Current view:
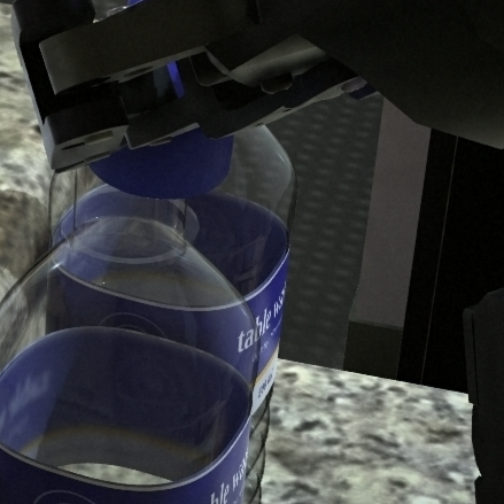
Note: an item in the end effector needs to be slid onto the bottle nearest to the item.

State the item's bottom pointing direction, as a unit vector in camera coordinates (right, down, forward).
[-0.10, 0.80, 0.58]

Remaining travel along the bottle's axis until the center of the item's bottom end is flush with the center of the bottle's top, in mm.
11.2 mm

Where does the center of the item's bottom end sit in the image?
[157, 159]

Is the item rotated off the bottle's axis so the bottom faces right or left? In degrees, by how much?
2° left

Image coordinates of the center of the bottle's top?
[132, 169]

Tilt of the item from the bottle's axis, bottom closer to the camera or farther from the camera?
Farther

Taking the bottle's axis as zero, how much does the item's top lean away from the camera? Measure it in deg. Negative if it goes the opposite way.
-4

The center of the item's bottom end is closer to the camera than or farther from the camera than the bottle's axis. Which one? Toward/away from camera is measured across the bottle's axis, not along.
Closer

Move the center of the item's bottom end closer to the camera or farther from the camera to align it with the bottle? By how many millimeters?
14.6 mm farther

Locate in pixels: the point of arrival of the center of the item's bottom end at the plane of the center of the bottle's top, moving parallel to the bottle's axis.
[154, 204]
